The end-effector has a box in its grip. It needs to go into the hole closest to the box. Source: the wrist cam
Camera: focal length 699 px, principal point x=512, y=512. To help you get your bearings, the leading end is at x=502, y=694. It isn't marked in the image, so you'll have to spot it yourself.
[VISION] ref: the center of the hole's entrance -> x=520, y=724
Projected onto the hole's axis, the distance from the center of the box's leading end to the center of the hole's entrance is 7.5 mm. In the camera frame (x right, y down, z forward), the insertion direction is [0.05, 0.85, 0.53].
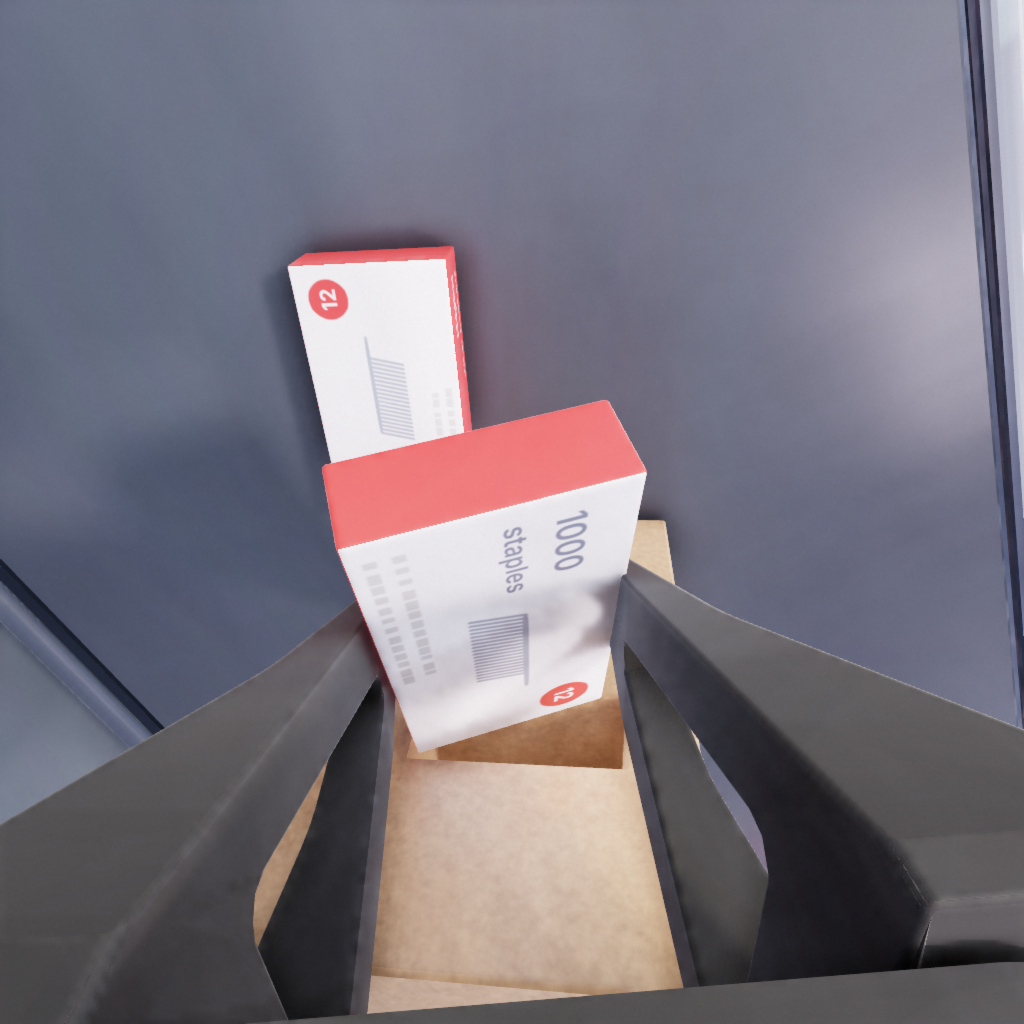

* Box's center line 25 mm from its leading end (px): x=497, y=635
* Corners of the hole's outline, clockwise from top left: x=426, y=686, x=625, y=693, x=629, y=769, x=406, y=758
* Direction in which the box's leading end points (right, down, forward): [0.02, 0.60, 0.80]
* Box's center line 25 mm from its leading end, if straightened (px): x=493, y=592
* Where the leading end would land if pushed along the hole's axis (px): x=504, y=721
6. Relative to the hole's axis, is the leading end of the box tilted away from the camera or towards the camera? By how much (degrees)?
21 deg away
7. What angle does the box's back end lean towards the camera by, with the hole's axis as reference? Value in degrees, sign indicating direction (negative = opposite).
21
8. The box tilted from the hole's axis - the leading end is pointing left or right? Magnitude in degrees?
0 deg
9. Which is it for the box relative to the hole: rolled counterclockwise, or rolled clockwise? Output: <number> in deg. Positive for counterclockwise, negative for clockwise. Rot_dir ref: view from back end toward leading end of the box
22
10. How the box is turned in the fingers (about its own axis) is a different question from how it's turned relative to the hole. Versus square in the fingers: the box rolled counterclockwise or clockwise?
Counterclockwise
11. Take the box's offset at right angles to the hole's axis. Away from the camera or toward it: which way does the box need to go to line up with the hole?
toward
